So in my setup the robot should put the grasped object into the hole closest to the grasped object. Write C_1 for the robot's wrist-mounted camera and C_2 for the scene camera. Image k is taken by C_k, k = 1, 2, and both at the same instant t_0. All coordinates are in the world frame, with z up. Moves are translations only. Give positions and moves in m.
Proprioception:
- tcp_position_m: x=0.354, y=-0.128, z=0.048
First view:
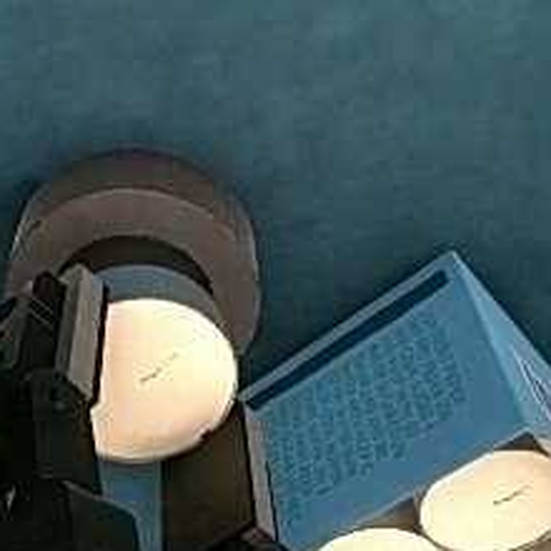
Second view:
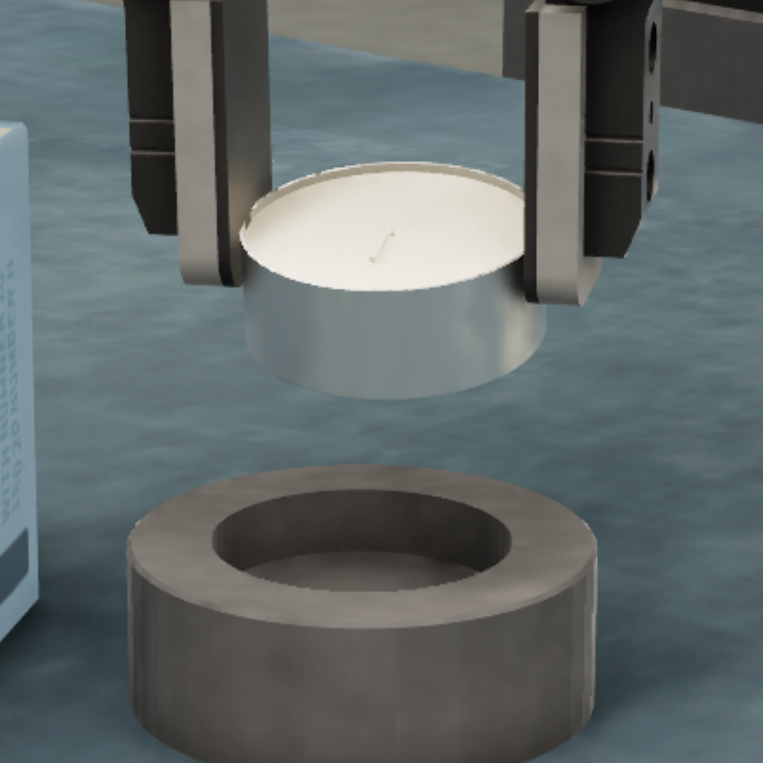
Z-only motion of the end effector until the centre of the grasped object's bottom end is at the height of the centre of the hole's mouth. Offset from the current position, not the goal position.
x=0.000, y=0.000, z=-0.032
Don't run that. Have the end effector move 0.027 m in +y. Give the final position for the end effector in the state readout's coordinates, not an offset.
x=0.354, y=-0.101, z=0.048
